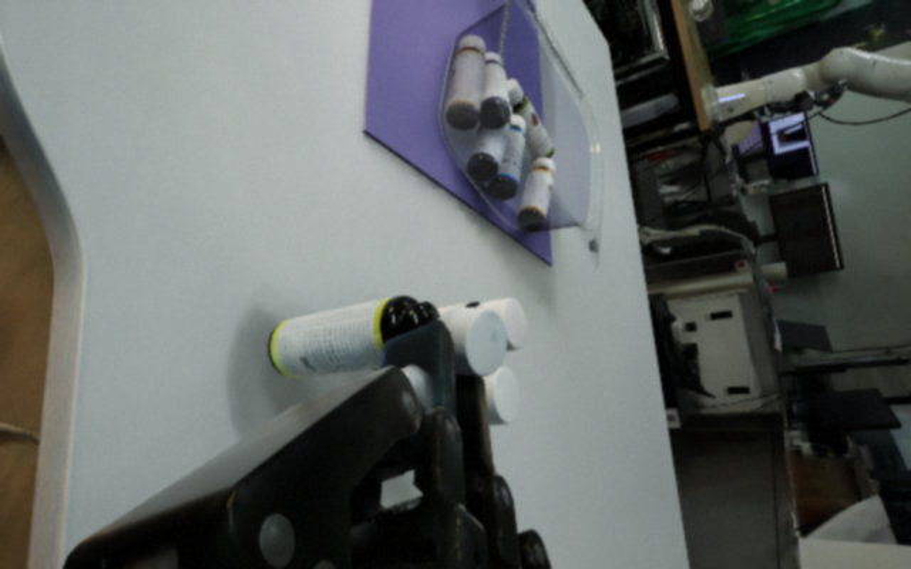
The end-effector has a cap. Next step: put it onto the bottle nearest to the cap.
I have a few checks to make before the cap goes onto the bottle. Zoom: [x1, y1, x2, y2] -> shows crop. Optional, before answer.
[360, 280, 520, 440]
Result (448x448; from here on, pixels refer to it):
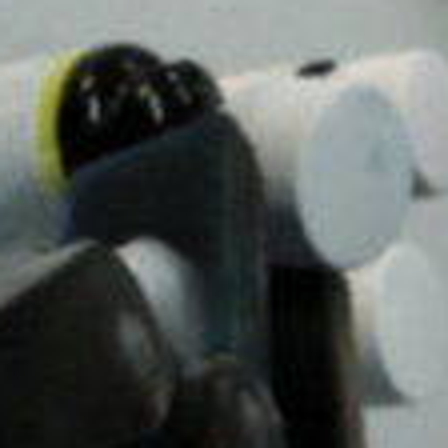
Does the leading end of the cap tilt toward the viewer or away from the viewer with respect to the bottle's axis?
away
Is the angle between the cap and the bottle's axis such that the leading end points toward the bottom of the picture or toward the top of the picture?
up
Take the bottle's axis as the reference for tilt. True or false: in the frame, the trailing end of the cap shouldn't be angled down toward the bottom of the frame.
True
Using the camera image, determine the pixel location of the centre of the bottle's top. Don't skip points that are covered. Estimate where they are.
x=193, y=126
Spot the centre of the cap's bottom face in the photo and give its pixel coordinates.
x=266, y=168
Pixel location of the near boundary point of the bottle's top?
x=152, y=132
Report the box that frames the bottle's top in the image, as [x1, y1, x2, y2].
[151, 61, 232, 194]
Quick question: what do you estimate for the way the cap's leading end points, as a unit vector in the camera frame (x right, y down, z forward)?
[-0.75, 0.01, 0.67]
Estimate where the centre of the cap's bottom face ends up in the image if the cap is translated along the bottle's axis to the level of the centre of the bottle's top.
x=209, y=176
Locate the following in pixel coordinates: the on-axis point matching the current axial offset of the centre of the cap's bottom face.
x=250, y=117
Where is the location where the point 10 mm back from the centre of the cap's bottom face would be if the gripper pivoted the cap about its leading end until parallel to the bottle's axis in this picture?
x=339, y=157
